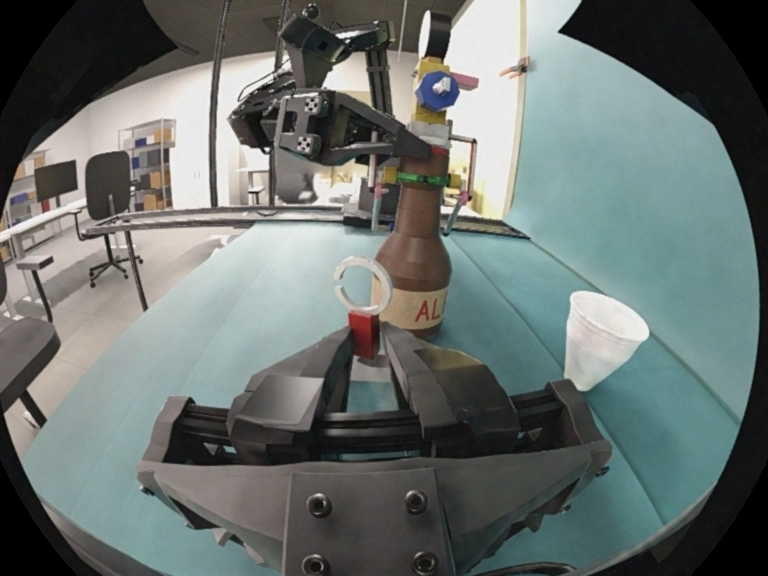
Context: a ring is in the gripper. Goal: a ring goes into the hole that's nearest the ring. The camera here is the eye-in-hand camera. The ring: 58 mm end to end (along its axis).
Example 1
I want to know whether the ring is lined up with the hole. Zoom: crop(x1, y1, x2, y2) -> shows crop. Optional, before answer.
crop(250, 270, 440, 460)
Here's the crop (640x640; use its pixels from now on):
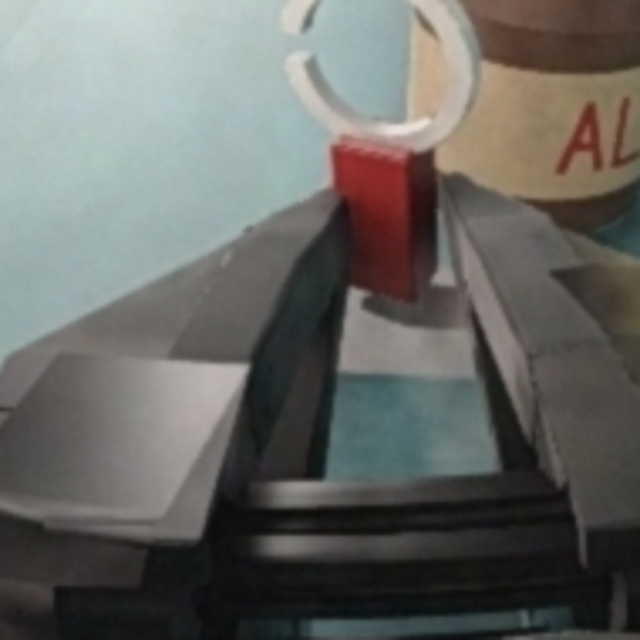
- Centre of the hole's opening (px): (444, 306)
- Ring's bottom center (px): (390, 279)
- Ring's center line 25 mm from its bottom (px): (383, 154)
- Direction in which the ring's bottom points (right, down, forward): [0.02, 0.90, 0.44]
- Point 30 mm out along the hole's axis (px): (457, 163)
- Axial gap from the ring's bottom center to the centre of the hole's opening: 8 mm
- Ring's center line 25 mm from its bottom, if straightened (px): (397, 154)
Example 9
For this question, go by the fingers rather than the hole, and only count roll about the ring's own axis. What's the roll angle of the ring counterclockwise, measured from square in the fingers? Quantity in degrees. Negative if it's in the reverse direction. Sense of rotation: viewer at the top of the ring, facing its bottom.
-26.2
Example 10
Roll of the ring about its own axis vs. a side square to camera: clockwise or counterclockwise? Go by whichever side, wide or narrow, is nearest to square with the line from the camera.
Clockwise
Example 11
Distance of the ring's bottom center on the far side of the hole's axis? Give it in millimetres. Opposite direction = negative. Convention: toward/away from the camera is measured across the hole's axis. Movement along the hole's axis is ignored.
-3
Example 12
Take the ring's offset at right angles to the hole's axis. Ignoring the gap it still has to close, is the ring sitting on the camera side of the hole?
Yes
